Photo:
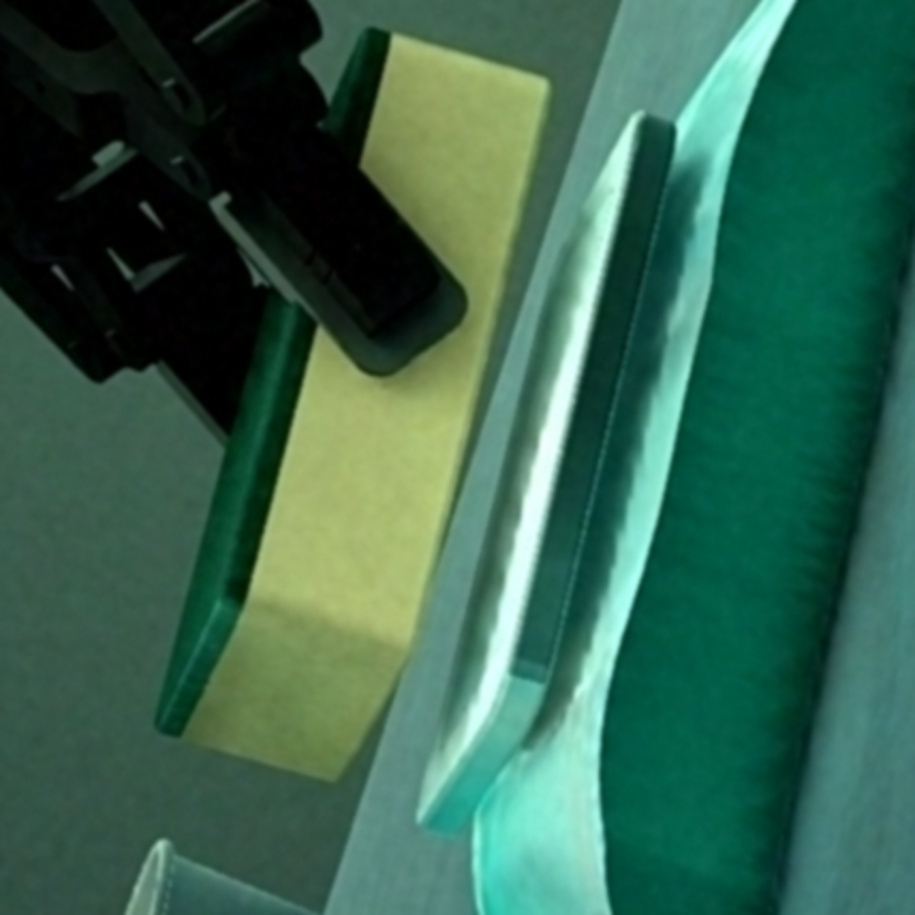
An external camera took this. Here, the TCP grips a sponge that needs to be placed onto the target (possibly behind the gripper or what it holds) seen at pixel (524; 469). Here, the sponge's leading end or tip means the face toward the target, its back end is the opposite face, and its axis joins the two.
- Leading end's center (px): [447, 432]
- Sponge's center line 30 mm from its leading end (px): [268, 380]
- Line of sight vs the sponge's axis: 84°
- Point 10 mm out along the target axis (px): [463, 452]
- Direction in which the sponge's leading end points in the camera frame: [0.95, 0.28, 0.11]
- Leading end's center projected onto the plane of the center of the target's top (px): [512, 451]
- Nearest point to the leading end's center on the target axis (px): [457, 450]
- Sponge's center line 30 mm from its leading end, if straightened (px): [268, 380]
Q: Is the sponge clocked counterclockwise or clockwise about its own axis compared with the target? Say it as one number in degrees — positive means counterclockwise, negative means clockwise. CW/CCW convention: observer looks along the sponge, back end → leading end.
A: 2
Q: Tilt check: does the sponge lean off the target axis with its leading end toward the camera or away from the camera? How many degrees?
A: 0°
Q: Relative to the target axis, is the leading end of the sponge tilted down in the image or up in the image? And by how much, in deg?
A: 0°
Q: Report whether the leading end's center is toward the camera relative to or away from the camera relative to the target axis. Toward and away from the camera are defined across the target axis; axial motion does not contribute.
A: Away
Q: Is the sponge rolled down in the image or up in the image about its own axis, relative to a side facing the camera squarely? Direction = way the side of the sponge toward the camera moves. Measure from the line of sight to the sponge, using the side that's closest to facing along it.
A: Up
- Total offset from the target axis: 24.0 mm
